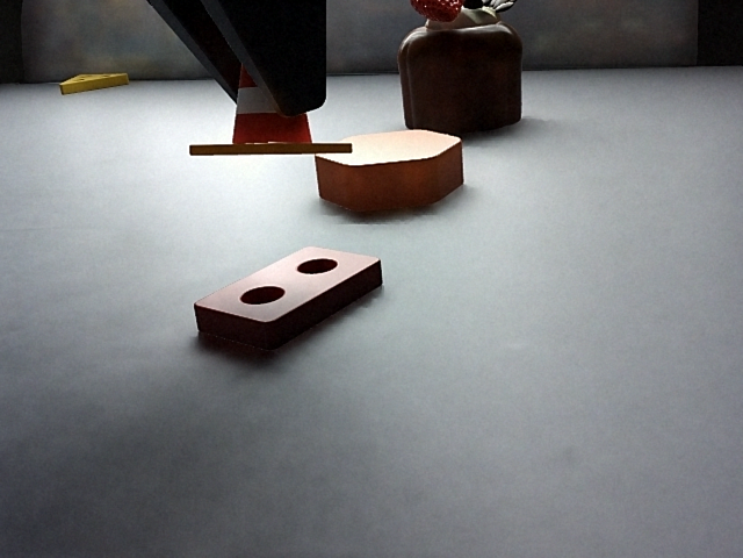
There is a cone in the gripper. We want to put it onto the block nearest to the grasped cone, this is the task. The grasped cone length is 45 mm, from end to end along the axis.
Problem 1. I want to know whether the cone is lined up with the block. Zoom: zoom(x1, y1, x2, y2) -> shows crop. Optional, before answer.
zoom(100, 30, 400, 330)
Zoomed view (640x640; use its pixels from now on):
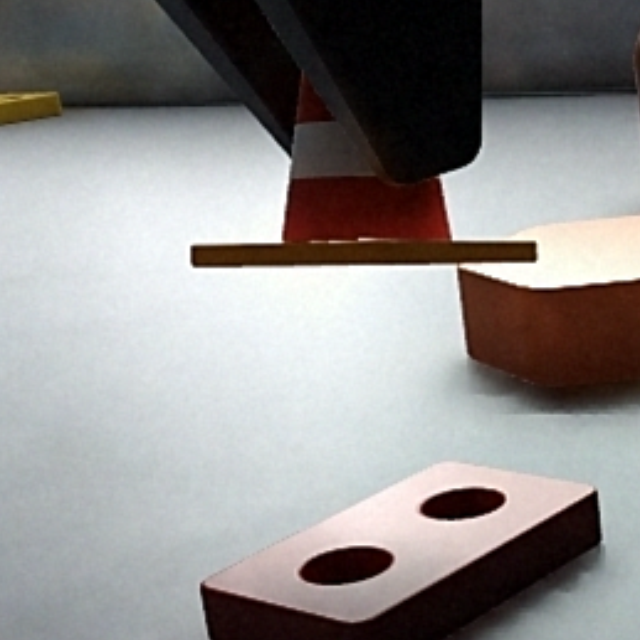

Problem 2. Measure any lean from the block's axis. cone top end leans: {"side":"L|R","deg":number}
{"side":"R","deg":6}

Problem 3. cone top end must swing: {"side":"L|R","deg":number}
{"side":"L","deg":6}

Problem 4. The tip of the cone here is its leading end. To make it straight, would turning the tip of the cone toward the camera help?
No

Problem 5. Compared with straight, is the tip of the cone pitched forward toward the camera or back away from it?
The tip is pitched forward toward the camera.

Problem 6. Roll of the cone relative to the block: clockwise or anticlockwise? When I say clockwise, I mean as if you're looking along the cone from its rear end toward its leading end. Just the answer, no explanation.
Anticlockwise

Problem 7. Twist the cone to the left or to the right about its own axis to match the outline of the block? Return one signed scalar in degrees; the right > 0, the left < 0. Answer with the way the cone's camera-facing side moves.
-4

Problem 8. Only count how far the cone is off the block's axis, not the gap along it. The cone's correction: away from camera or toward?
Toward the camera.

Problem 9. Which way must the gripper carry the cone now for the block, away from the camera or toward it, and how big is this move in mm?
Toward the camera, 7.0 mm.
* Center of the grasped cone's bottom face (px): (367, 265)
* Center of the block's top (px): (405, 533)
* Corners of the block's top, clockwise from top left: (189, 585), (440, 458), (604, 485), (361, 627)
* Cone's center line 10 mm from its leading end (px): (364, 174)
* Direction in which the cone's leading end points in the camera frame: [0.01, 0.99, 0.15]
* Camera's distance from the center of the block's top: 19.9 cm
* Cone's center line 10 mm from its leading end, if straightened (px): (355, 175)
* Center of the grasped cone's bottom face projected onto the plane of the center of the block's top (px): (402, 511)
